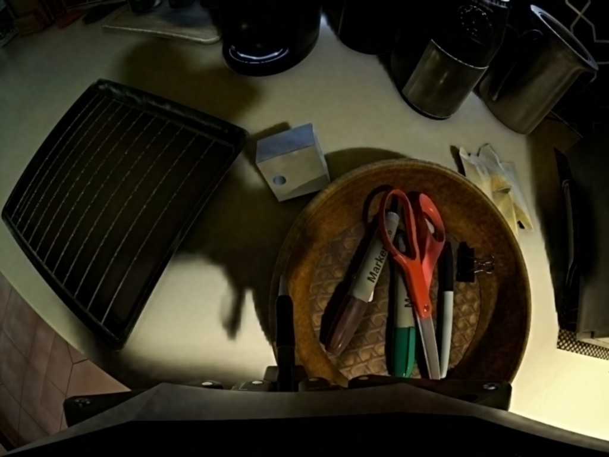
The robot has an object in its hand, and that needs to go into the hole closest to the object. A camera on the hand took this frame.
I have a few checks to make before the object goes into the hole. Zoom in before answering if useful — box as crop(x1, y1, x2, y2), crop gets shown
crop(130, 110, 400, 380)
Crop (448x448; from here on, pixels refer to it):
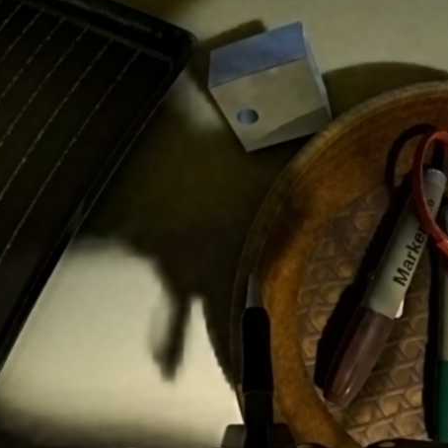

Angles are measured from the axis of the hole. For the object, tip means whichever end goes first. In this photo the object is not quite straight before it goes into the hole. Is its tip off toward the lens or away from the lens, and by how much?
Away from the lens, 4°

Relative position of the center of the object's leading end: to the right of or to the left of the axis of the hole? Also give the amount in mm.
0 mm

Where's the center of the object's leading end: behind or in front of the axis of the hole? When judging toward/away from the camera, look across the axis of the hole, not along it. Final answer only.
in front

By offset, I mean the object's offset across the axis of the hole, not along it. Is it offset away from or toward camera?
Toward

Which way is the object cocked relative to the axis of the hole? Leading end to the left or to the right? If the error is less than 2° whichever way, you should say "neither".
neither
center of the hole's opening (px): (247, 116)
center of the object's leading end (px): (253, 274)
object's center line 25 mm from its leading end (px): (255, 333)
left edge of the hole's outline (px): (236, 117)
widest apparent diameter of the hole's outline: 22 px
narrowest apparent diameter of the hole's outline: 16 px
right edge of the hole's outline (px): (258, 116)
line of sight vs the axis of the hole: 43°
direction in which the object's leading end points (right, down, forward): [-0.06, -0.76, 0.64]
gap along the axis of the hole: 95 mm
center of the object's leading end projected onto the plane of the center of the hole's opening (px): (248, 106)
